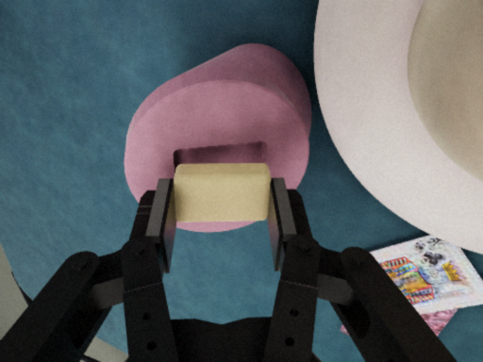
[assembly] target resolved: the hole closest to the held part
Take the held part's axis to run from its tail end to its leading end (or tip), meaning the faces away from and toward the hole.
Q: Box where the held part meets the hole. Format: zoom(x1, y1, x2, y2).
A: zoom(120, 90, 290, 260)
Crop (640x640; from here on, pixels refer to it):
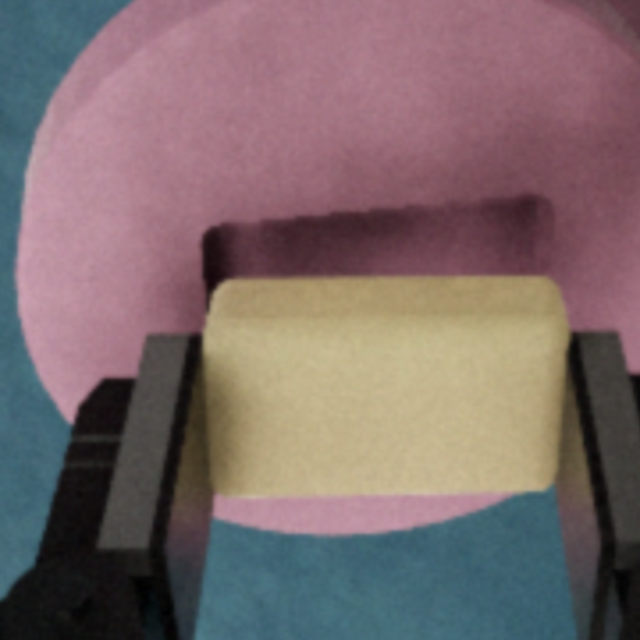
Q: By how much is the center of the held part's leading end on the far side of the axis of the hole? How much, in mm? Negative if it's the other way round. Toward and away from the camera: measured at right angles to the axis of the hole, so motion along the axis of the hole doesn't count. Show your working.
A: Leading end at (385, 356), hole at (380, 295)
Gap along the axis ≈ 9.0 mm
Pushed straight in, it lands at (375, 313)
Its miss has a component of 16.3 px farther from the camera
Scale that way ≈ 5.95 px/mm
Offset = 16.3 / 5.95 = 2.7 mm
Answer: 2.7
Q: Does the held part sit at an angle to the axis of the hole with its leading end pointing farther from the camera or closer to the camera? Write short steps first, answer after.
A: If it were straight, the held part would be seen about 40° from end-on
It's seen about 29° from end-on
Its tail end leans 40 - 29 = 11° closer to the camera, so its leading end points farther from the camera
Answer: Farther
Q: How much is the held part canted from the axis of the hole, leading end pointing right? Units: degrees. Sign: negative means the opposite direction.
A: 6
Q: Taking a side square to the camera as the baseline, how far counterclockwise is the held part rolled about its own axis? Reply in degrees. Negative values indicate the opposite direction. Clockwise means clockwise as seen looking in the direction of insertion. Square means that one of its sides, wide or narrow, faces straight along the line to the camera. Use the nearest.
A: 1
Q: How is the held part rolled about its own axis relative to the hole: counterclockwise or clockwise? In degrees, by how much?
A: Clockwise, 1°
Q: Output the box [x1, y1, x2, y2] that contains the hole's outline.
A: [192, 192, 555, 393]
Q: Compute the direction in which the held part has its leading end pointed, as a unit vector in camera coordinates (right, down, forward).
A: [-0.05, -0.48, 0.88]
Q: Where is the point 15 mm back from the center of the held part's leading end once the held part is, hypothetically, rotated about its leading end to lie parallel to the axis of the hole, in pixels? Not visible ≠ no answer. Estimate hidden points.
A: (403, 434)
